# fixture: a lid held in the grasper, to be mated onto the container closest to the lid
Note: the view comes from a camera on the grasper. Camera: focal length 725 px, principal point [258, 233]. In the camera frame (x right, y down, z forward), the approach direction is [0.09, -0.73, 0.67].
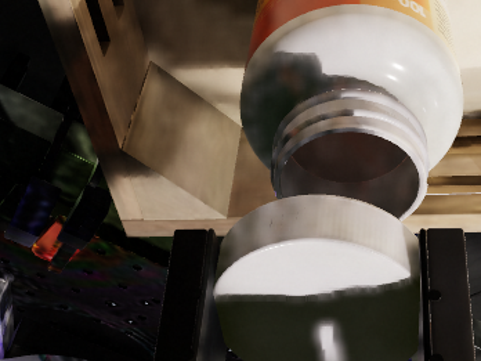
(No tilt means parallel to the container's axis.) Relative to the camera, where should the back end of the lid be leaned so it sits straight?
Away from the camera
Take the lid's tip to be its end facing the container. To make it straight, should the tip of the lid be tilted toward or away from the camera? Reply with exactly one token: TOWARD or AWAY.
TOWARD
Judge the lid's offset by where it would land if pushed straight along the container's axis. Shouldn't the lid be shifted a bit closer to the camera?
No
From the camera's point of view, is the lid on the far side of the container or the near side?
The near side
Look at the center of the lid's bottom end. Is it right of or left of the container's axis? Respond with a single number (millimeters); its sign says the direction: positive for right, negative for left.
-5.4
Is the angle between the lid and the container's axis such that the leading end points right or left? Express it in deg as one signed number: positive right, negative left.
1
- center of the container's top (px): [349, 186]
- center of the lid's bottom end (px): [321, 274]
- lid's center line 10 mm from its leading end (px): [318, 314]
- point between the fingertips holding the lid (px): [318, 252]
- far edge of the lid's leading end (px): [320, 341]
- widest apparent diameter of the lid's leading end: 213 px
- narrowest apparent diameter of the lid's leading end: 147 px
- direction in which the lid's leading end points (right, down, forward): [0.11, -0.68, 0.73]
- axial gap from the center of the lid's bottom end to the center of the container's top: 34.3 mm
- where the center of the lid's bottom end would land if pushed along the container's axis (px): [326, 155]
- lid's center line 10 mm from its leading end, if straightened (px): [319, 317]
